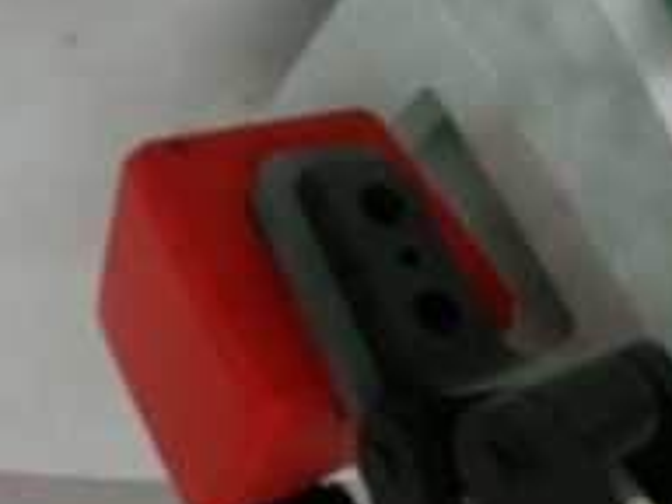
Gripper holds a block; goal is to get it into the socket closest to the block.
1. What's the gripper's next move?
Tilt the block's rear end 2.2 degrees up in the image and 5.0 degrees toward the camera, pivoting on its leading end. Roll it 8.2 degrees clockwise, as seen from its rear end. Then push it straight in.

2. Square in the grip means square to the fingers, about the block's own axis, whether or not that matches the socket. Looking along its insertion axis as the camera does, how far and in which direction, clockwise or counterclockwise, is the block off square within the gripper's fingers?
It's 6.6° counterclockwise off square in the fingers.
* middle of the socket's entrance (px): (418, 274)
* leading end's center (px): (393, 281)
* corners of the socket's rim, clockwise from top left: (427, 80), (581, 331), (406, 440), (300, 231)
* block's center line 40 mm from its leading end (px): (199, 343)
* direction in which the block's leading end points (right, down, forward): [0.81, -0.16, 0.57]
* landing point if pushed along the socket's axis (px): (419, 273)
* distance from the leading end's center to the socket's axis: 0 mm
